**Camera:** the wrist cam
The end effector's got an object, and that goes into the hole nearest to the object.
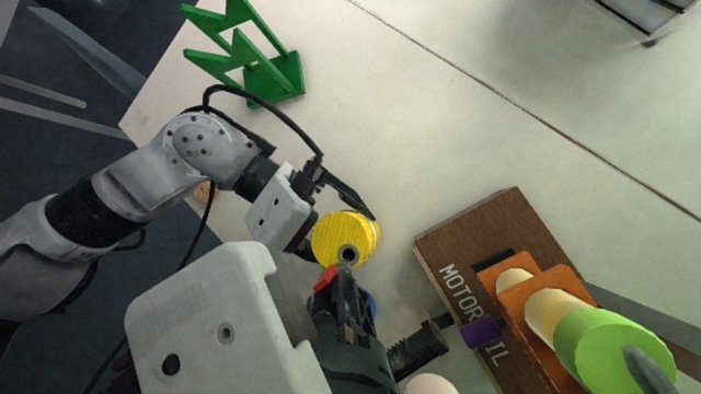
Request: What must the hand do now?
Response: Tilt the object's tail end 7° left and 10° up in the image, pivoting on its leading end. Shift the object 3 mm right and 7 mm up in the image. Then push it straight in.
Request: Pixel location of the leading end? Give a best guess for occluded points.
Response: [344, 263]
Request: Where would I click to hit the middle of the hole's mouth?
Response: [348, 255]
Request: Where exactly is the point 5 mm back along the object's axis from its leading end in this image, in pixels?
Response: [343, 265]
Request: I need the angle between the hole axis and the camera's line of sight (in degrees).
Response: 18
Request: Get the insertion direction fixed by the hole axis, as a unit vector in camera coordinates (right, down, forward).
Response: [0.25, 0.06, 0.97]
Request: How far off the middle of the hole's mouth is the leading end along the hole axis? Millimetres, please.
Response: Can't tell exactly from this far: roughly 0 to 11 mm. A closer look would help.
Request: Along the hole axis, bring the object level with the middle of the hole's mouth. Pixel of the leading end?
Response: [345, 262]
